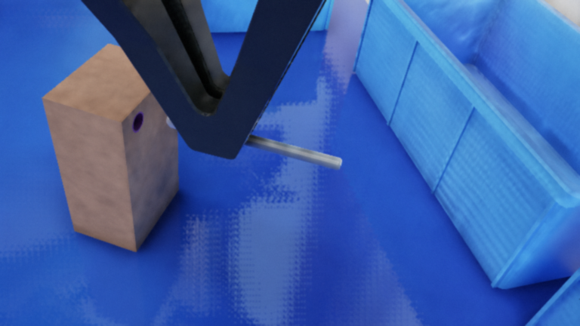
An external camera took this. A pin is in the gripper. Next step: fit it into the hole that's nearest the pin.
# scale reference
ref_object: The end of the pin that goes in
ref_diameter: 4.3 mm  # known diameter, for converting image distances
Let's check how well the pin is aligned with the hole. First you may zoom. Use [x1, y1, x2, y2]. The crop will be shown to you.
[60, 30, 270, 240]
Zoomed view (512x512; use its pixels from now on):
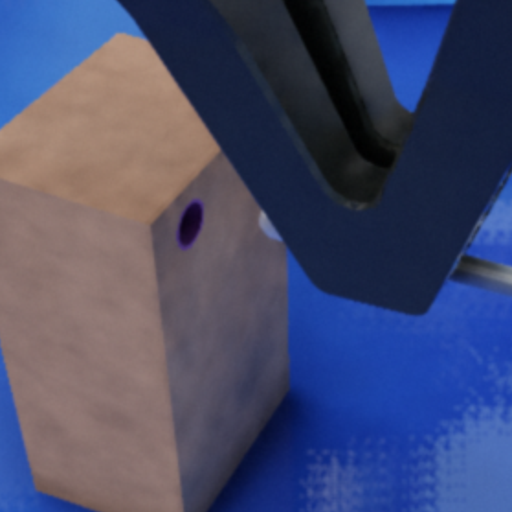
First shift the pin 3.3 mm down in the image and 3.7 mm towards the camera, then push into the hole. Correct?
Not yet. That move goes the wrong way. Tilt the pin's rear end 3 degrees away from the camera, pivoting on its leading end. Shift the pin 3.3 mm down in the image and 3.7 mm away from the camera. Then slide it straight in.
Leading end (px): [263, 215]
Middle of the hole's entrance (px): [190, 224]
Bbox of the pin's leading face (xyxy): [254, 197, 272, 234]
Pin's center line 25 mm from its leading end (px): [475, 272]
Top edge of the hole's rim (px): [197, 202]
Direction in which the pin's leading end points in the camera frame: [-0.95, -0.26, 0.18]
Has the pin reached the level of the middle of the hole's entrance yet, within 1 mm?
No
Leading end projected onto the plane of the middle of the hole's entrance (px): [185, 191]
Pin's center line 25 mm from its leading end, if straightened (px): [475, 281]
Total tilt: 4 degrees
